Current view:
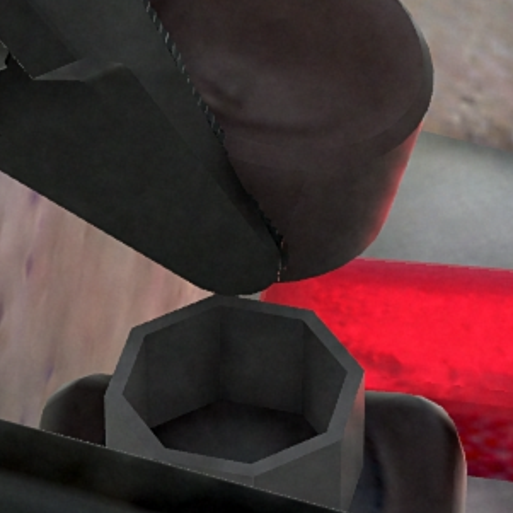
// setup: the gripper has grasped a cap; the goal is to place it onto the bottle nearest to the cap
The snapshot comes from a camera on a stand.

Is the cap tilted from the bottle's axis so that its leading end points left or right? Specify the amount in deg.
left, 14°
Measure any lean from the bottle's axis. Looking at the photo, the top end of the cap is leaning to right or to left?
right
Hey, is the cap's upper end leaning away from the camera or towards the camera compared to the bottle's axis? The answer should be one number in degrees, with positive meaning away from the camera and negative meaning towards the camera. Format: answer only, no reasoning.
-4
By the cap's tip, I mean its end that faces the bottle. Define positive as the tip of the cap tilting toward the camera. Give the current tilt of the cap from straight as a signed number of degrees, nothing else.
-4
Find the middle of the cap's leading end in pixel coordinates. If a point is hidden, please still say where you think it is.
[230, 164]
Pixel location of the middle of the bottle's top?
[235, 382]
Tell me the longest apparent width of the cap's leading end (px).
330 px
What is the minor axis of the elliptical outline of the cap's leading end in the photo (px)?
229 px
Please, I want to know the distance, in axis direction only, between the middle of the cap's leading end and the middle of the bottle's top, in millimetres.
25 mm
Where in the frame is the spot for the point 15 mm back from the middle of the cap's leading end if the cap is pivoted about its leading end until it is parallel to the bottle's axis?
[228, 27]
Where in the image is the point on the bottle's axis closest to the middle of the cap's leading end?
[233, 166]
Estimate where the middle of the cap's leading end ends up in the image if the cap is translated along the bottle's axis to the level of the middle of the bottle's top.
[231, 380]
